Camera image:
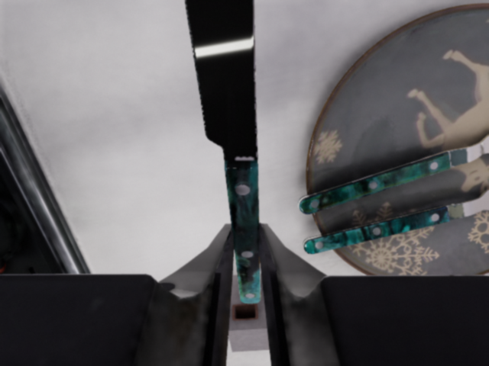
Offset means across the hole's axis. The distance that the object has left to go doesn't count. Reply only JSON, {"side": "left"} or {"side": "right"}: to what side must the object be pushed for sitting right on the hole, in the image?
{"side": "left"}
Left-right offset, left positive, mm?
-5 mm
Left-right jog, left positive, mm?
5 mm
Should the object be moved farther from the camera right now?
Yes
